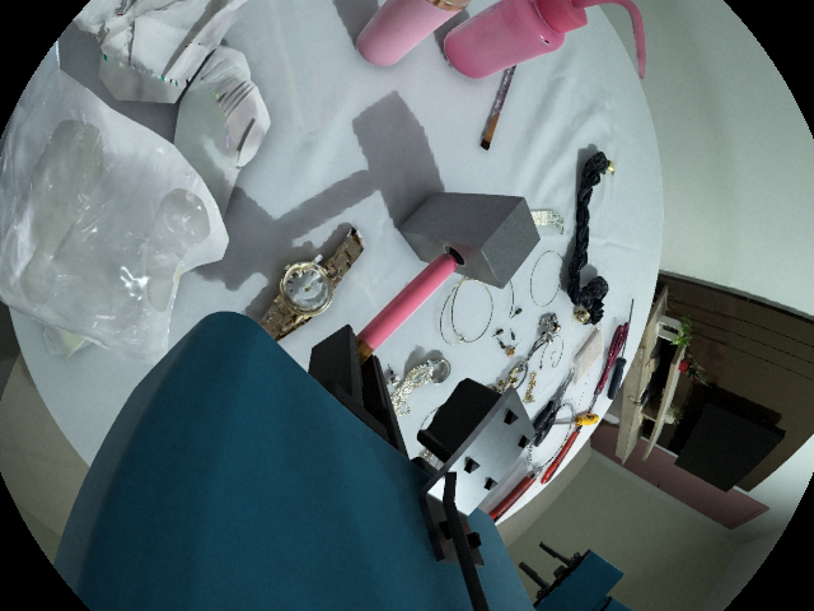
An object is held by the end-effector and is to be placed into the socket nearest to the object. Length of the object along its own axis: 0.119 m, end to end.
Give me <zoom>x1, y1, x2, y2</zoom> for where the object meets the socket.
<zoom>370, 200, 500, 330</zoom>
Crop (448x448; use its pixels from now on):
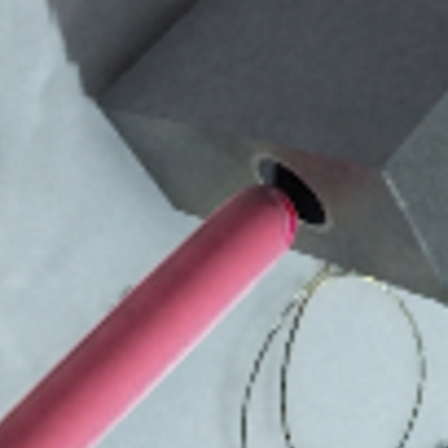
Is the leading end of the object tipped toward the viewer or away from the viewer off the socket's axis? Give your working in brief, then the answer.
If it were straight, the object would be seen about 69° from end-on
It's seen about 61° from end-on
Its rear end leans 69 - 61 = 8° toward the viewer, so its leading end points away from the viewer
Final answer: away
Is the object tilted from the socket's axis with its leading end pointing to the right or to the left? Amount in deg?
right, 3°
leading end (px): [284, 199]
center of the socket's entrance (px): [291, 192]
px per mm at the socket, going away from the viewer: 2.2
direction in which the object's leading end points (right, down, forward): [0.68, -0.68, 0.28]
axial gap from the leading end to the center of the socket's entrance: 1.9 mm
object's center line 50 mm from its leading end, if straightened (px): [84, 422]
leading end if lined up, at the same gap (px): [284, 200]
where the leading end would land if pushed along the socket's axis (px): [291, 191]
